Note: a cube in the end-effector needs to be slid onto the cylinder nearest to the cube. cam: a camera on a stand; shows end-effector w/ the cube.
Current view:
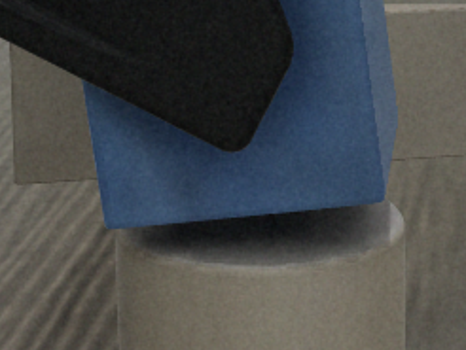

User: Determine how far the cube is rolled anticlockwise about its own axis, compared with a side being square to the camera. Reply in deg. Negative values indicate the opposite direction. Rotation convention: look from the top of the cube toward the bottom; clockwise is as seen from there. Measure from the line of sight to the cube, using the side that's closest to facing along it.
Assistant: -9
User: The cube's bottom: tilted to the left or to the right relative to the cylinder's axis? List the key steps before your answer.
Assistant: Bottom at (261, 173)
10 mm back along its center line: (248, 78)
If it were straight, that would be at (260, 78)
The difference has a component of 12.2 px to the left
At about 9.86 px/mm, that's 12.2 / 9.86 = 1.2 mm
Its top leans asin(1.2 / 10) = 7° that way, so its bottom points to the right
Answer: Right
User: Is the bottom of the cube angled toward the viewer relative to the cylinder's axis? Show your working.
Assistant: Bottom at (261, 173)
10 mm back along its center line: (248, 78)
If it were straight, that would be at (260, 78)
The difference has a component of 1.0 px away from the viewer
At about 2.58 px/mm, that's 1.0 / 2.58 = 0.4 mm
Its top leans asin(0.4 / 10) = 2° that way, so its bottom points toward the viewer
Answer: Yes
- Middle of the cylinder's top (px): (260, 214)
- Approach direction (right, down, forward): [0.01, 0.98, 0.19]
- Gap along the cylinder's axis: 4.1 mm
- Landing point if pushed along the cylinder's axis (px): (261, 211)
